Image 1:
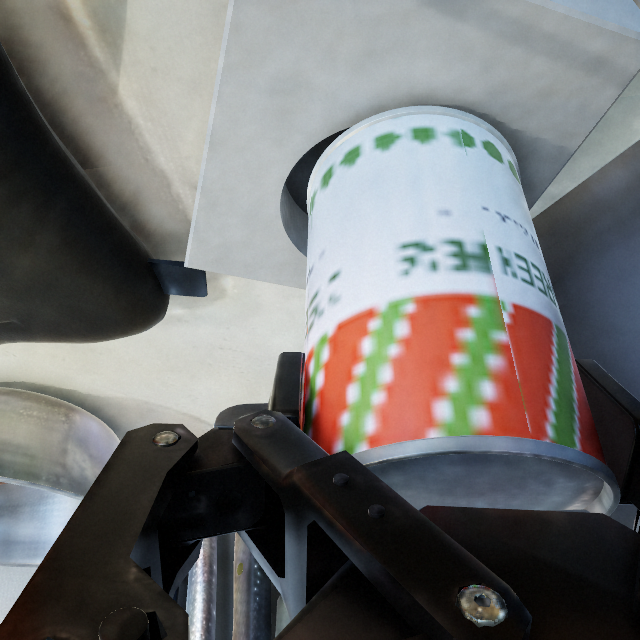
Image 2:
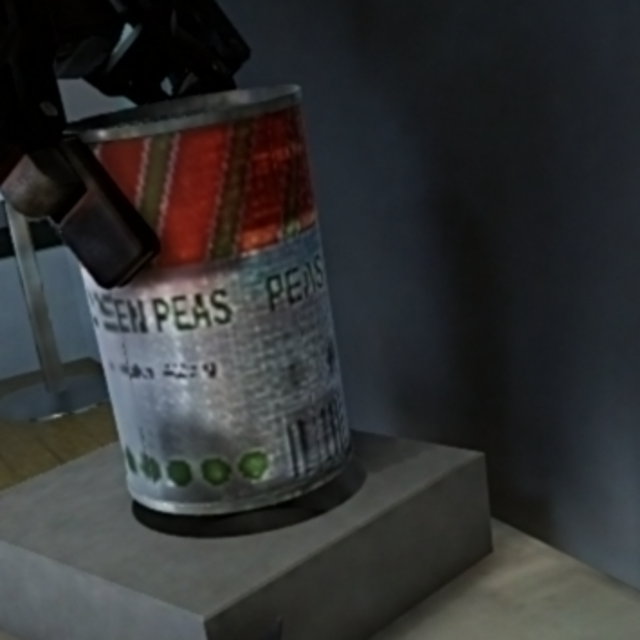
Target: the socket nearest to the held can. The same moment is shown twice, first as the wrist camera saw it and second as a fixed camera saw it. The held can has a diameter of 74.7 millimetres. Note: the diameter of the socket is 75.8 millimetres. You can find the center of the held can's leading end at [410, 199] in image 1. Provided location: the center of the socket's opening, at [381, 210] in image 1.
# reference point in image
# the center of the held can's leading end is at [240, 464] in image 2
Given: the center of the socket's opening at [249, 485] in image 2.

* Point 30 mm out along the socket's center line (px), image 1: [388, 269]
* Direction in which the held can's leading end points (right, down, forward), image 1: [0.01, -0.80, 0.60]
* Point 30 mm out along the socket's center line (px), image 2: [233, 397]
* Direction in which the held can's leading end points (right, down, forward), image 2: [0.16, 0.91, 0.38]
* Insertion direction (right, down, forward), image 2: [0.15, 0.92, 0.36]
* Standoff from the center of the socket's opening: 3.1 mm
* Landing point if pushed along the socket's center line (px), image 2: [242, 472]
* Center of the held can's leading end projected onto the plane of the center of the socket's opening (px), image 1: [409, 193]
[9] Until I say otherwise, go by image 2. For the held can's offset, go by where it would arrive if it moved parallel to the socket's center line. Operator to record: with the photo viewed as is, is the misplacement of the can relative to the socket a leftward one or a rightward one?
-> Leftward
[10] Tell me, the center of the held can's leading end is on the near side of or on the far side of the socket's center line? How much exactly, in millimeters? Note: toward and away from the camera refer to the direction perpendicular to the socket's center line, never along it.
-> Far side, 12.4 mm
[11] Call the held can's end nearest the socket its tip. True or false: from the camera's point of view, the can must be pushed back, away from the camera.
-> False
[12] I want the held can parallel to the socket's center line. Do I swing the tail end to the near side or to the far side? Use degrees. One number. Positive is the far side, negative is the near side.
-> 1
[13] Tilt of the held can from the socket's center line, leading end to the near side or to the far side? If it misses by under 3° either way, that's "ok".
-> ok
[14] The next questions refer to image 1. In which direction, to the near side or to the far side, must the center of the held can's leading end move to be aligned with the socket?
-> Far side
